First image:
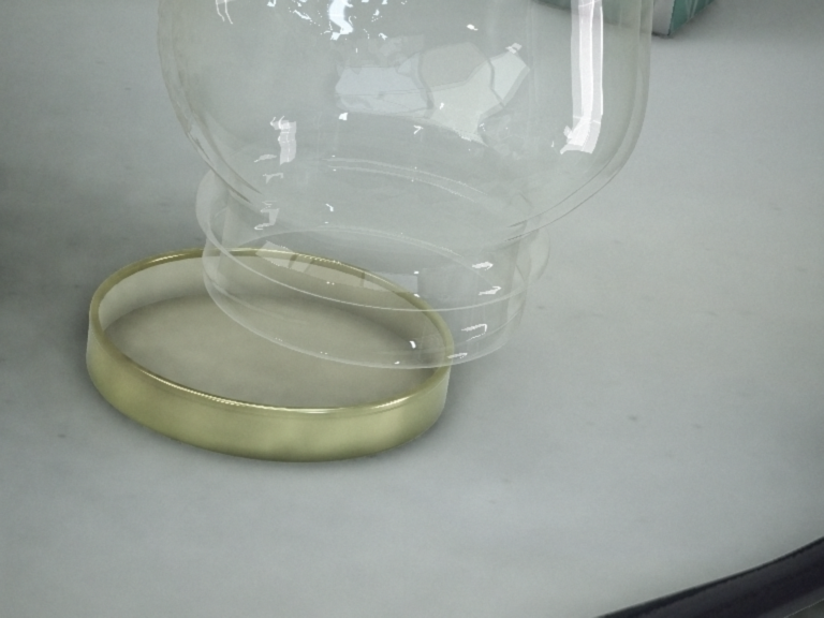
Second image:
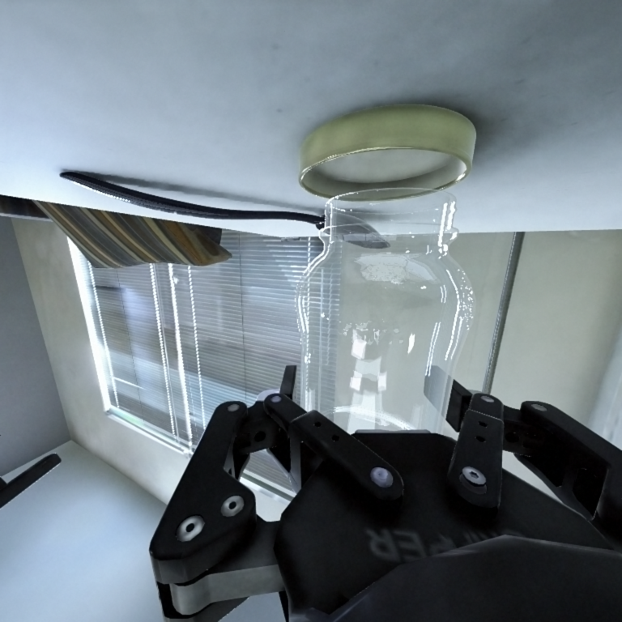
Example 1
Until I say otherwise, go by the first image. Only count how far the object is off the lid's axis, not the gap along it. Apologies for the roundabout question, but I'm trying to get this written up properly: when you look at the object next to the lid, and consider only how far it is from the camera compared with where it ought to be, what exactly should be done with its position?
Move it closer to the camera

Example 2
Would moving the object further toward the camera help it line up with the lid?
Yes

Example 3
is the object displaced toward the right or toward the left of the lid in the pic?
toward the right

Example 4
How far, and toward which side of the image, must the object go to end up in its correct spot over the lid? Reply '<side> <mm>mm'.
left 15.2mm

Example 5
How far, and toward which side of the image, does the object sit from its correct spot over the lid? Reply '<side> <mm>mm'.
right 15.2mm
